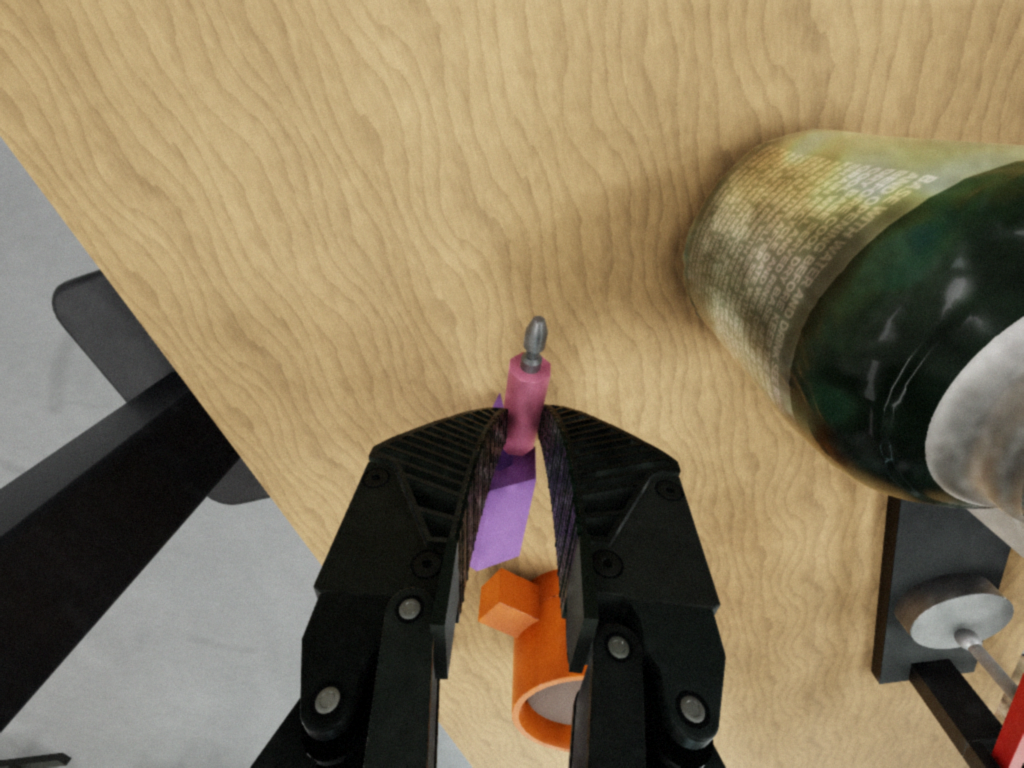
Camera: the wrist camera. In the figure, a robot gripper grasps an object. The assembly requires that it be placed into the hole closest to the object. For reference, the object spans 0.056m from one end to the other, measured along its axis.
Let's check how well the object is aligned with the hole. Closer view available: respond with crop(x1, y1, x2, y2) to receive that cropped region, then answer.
crop(400, 270, 620, 490)
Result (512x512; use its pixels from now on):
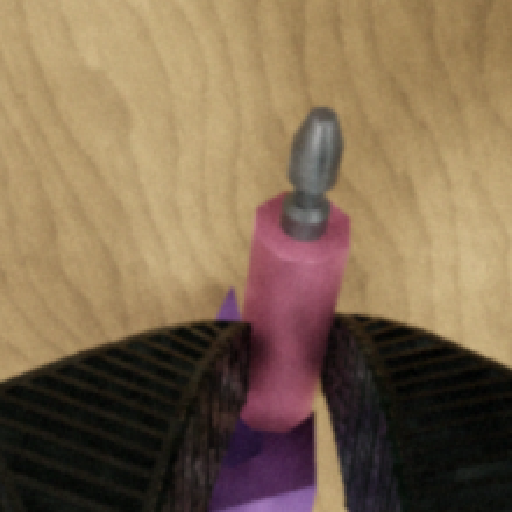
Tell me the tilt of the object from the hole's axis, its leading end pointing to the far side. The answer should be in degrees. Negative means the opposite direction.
18.8
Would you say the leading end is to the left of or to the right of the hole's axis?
Right
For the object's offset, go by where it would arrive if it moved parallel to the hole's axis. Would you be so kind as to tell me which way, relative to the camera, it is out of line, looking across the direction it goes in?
Away from the camera
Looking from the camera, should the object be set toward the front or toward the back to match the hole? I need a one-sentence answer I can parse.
It should be set toward the front.
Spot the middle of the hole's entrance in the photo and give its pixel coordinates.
[216, 433]
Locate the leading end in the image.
[271, 398]
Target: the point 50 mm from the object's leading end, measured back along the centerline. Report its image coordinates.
[316, 153]
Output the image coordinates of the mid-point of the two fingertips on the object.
[281, 322]
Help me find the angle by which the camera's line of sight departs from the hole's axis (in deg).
51.0 deg
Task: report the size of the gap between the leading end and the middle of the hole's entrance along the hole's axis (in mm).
2.6 mm
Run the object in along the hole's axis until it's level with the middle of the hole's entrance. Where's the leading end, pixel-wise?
[268, 412]
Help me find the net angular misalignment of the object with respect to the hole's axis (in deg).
18.8 deg
